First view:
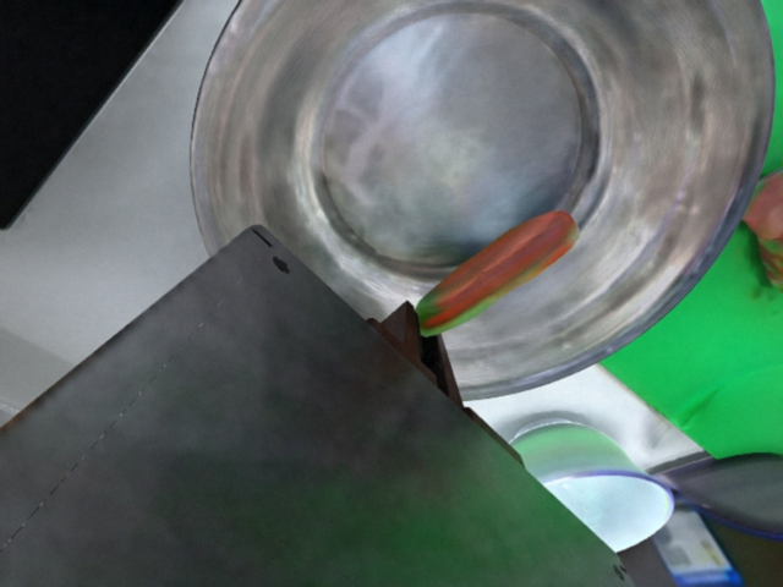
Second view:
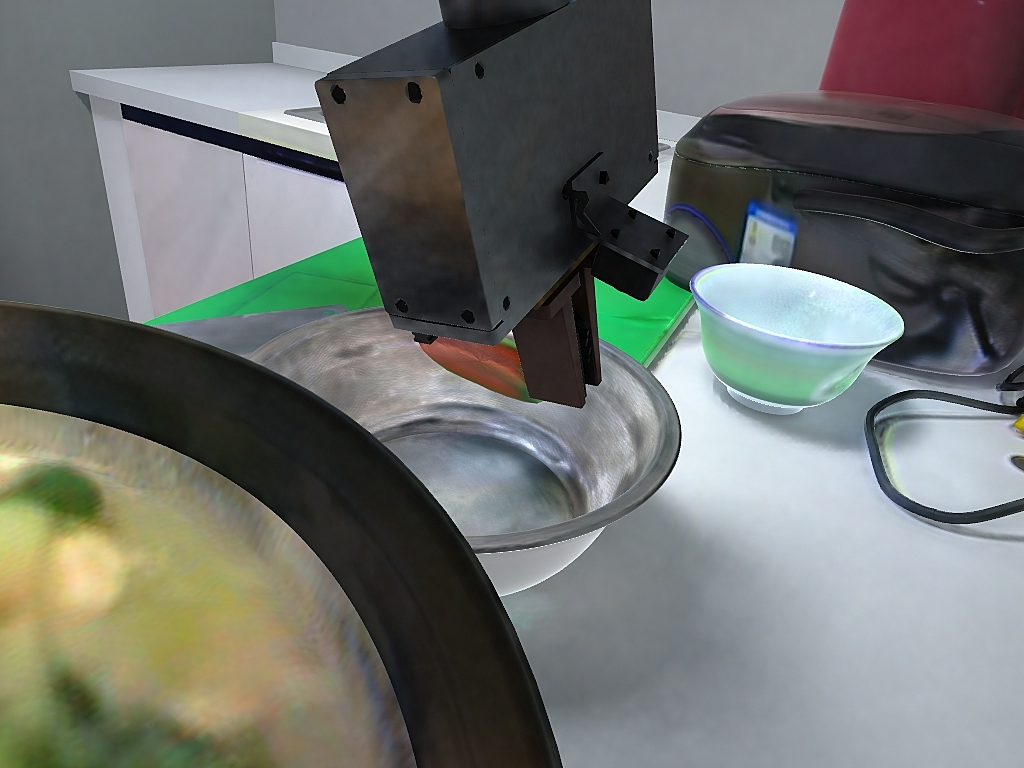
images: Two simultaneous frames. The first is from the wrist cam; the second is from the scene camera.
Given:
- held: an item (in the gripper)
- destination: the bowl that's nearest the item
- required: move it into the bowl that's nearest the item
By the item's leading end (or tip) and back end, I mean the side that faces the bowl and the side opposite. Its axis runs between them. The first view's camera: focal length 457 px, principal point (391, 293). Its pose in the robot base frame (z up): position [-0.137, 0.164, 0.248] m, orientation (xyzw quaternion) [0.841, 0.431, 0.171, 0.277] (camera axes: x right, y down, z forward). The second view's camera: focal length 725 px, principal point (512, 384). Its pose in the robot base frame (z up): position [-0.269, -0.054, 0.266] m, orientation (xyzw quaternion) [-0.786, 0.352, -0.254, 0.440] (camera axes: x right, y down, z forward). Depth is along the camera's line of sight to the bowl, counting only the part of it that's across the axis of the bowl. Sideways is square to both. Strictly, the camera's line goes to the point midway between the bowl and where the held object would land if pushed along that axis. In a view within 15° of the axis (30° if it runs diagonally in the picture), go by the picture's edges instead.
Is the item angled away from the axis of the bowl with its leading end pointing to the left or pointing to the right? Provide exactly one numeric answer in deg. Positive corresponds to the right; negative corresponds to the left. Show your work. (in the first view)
Leading end at (476, 256)
20 mm back along its center line: (484, 289)
If it were straight, that would be at (487, 285)
The difference has a component of 4.3 px to the left
At about 2.71 px/mm, that's 4.3 / 2.71 = 1.6 mm
Its back end leans asin(1.6 / 20) = 5° that way, so its leading end points to the right
Answer: 5
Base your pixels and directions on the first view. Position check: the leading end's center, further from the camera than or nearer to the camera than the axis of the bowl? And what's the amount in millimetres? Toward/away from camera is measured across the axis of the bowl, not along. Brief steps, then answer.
The first view: leading end at (476, 256), bowl at (474, 222)
The second view: leading end at (480, 384), bowl at (453, 395)
Let g be the gap along the axis, d the offset away from the first view's camera, and s the offset to the right in the first view
s ≈ -4.0 mm
In the first view it looks 13.1 mm out along the axis: 0.53 g + 0.85 d + 0.02 s = 13.1
In the second view it looks 5.9 mm out along the axis: 0.86 g + 0.31 d + 0.4 s = 5.9
Solving: g = 4.0 mm, d = 13.0 mm
Answer: Further, 13.0 mm
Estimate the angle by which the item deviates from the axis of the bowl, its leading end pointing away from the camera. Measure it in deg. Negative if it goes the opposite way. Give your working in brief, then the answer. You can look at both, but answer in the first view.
If it were straight, the item would be seen about 36° from end-on
It's seen about 40° from end-on
Its back end leans 40 - 36 = 4° further from the camera, so its leading end points nearer to the camera
Answer: -4
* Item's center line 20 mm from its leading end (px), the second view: (487, 348)
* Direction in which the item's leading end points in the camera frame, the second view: [-0.20, 0.85, 0.49]
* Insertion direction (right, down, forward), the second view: [-0.09, 0.87, 0.48]
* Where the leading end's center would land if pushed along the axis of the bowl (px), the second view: (479, 391)
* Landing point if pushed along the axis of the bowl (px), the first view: (474, 250)
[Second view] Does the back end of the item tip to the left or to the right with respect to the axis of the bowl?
Right
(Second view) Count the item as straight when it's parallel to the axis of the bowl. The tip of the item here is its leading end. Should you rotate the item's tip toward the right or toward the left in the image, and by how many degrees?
Toward the right, 6°
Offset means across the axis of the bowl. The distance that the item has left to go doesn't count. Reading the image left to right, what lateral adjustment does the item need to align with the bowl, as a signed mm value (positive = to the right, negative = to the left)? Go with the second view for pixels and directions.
-12.6 mm
